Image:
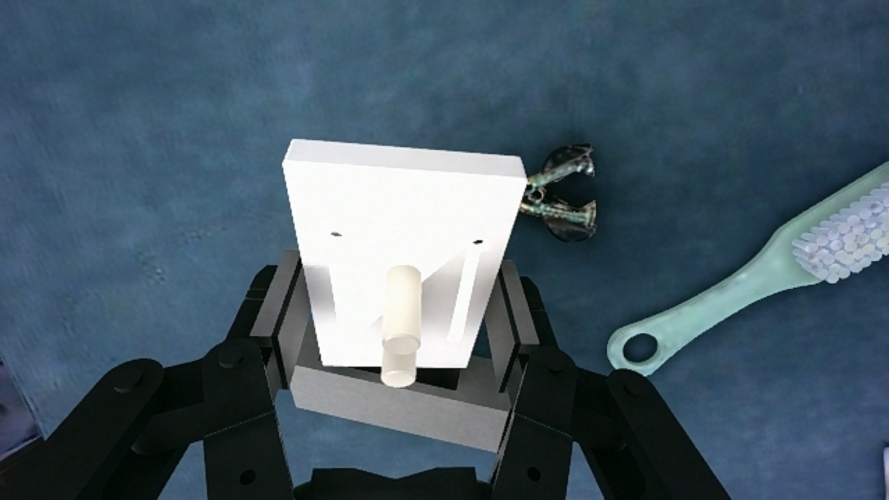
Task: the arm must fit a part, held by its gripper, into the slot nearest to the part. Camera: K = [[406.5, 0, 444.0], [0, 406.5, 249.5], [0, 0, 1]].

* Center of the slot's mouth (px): [390, 363]
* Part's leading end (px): [396, 356]
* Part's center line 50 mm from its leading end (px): [401, 281]
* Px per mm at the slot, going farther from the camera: 2.0
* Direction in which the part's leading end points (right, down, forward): [-0.12, 0.69, 0.72]
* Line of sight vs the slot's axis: 32.6 deg
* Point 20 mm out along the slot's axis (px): [391, 335]
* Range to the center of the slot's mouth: 18.3 cm
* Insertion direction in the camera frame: [-0.10, 0.74, 0.66]
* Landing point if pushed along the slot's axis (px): [396, 363]
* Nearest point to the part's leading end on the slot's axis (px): [390, 356]

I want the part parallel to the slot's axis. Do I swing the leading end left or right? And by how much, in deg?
Right, 0.9 deg

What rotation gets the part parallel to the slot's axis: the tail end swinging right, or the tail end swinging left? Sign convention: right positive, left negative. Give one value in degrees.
-0.9

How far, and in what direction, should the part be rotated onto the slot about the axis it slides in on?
13.2 degrees clockwise

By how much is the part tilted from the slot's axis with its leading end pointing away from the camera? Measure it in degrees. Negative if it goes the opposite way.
4.8

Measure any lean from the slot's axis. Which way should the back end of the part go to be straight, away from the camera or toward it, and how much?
Away from the camera, 4.8 degrees.
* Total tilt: 4.8 deg
